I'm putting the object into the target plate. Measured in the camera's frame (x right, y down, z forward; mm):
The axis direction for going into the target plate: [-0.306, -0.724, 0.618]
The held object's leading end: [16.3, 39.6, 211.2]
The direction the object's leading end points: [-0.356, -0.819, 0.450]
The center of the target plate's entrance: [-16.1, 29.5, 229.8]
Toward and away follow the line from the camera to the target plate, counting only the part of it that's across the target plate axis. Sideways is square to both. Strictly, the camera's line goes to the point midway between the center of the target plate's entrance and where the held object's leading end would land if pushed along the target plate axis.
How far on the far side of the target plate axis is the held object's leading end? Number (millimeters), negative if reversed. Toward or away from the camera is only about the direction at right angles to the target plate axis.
-2.9
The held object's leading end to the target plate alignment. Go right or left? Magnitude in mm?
25.7 mm left
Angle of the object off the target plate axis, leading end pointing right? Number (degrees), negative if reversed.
-1
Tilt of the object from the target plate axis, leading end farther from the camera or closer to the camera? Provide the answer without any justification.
closer
